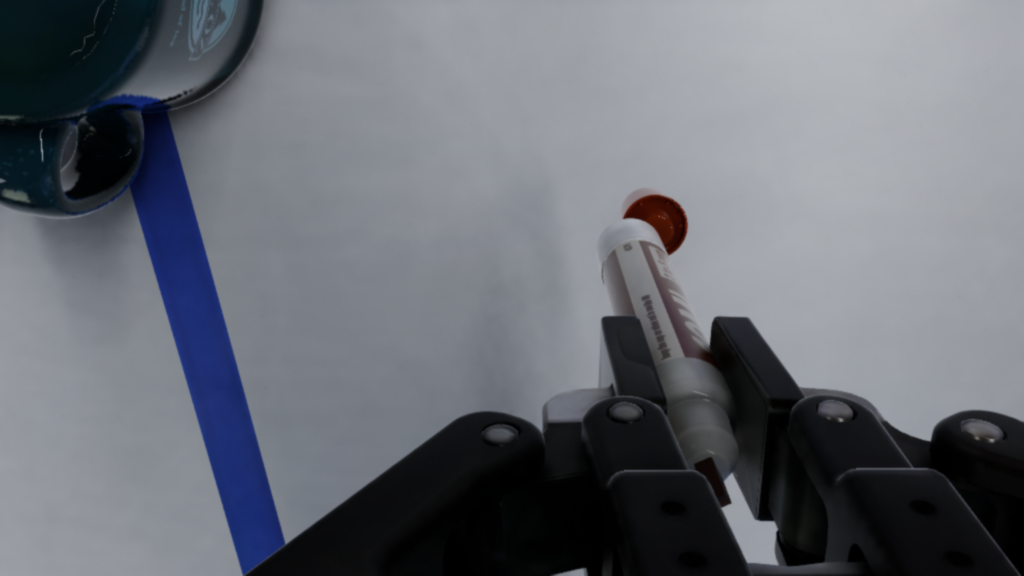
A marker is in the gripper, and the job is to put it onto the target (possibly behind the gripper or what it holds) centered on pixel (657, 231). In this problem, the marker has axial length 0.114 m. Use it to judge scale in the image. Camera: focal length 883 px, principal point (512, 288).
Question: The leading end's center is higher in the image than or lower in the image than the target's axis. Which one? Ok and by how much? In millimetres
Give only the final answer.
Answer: lower, 4.4 mm

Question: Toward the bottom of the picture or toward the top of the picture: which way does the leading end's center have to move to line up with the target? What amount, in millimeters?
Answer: up, 4.4 mm

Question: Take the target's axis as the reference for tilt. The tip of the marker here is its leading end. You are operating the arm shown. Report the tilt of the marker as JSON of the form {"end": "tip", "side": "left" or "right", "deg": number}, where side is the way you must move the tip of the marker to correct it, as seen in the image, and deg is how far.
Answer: {"end": "tip", "side": "right", "deg": 2}

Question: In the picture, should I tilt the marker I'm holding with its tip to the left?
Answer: No

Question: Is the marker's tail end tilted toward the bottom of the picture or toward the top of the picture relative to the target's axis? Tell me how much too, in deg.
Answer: down, 7 degrees

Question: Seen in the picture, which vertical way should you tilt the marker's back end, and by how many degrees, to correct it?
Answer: Up, 7°

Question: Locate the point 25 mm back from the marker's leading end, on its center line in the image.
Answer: (641, 284)

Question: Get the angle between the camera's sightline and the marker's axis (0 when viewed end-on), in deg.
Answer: 21 degrees

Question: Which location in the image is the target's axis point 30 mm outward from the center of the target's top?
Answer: (673, 257)

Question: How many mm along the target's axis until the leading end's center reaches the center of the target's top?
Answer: Can't tell exactly when looking along the axis: roughly 0 to 10 mm. A side view would settle it.

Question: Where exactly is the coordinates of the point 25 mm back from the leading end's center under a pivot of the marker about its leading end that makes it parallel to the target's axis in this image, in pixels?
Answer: (638, 272)

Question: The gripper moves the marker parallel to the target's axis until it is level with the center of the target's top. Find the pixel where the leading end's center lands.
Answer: (627, 247)

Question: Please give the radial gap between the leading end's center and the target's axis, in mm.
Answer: 9.0 mm
